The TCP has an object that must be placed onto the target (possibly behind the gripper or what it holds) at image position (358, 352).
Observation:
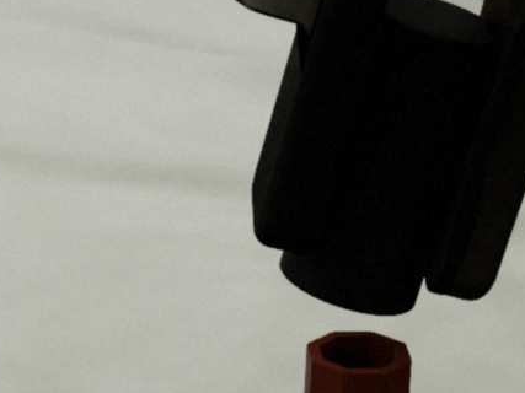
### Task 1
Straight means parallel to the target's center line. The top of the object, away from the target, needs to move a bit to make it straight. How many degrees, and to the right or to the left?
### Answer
14° to the left
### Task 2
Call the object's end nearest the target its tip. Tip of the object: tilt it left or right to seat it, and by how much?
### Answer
Right by 14°
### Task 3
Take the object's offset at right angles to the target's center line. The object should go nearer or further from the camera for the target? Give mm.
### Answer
Nearer, 4.4 mm.
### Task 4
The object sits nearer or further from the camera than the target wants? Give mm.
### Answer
Further, 4.4 mm.
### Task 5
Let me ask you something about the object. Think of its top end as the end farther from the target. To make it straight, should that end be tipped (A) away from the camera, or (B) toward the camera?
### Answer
B
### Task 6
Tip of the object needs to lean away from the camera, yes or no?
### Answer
Yes
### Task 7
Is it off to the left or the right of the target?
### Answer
left
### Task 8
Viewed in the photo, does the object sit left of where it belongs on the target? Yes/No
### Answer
Yes
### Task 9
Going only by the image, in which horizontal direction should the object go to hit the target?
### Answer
Rightward
